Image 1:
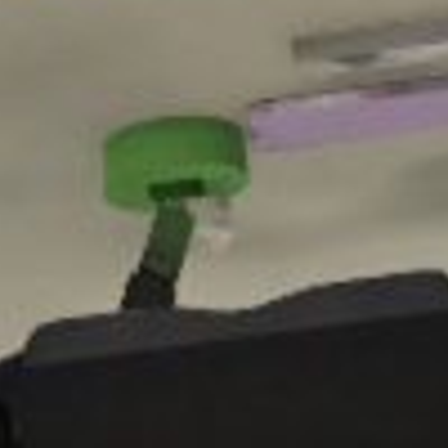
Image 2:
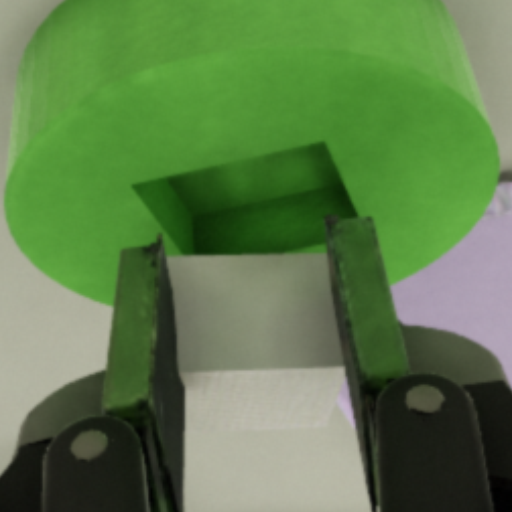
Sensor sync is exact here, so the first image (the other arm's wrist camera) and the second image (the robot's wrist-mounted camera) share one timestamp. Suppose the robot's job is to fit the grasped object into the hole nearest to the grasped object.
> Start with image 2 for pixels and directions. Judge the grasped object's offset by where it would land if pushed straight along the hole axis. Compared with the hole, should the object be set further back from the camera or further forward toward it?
Further forward

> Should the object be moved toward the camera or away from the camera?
toward the camera

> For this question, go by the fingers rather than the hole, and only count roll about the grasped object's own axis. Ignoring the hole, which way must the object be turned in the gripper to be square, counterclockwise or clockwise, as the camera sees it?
It must be turned counterclockwise in the gripper.

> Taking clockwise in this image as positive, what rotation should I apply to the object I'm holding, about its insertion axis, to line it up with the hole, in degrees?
-22°

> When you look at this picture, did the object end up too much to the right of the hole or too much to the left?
left

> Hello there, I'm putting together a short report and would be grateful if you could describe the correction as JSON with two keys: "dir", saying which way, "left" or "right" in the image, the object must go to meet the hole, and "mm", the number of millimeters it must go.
{"dir": "right", "mm": 3.9}

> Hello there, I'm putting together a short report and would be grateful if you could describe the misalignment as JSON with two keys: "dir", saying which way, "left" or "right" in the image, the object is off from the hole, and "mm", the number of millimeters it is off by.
{"dir": "left", "mm": 3.9}
